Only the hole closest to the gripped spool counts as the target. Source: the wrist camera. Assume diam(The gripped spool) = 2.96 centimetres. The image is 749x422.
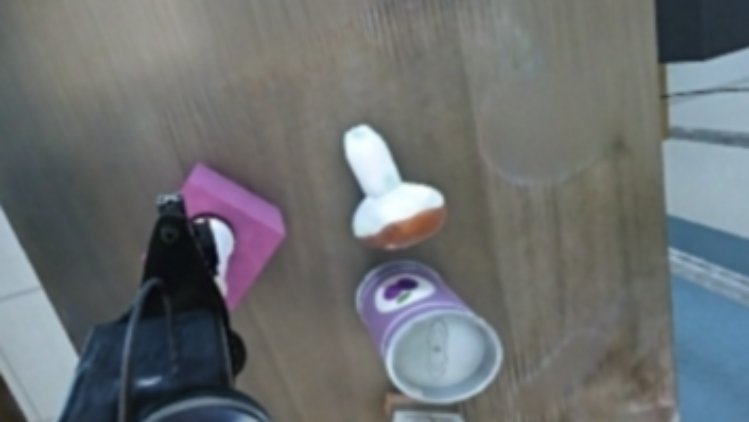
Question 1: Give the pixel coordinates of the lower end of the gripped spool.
(209, 240)
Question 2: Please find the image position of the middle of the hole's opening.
(208, 238)
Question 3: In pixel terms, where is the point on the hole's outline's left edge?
(181, 231)
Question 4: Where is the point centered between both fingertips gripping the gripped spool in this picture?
(196, 260)
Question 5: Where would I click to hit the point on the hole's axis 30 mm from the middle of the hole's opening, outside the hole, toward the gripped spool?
(202, 261)
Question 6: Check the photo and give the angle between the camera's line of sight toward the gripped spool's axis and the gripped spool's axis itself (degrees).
29 degrees
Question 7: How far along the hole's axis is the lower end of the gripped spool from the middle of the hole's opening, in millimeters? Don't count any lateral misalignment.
Can't tell exactly from this far: roughly 0 to 16 mm. A closer look would help.
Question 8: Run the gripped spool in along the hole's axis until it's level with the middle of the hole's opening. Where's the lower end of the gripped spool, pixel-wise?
(209, 238)
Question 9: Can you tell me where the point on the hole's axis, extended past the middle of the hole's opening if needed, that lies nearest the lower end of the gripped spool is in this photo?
(207, 240)
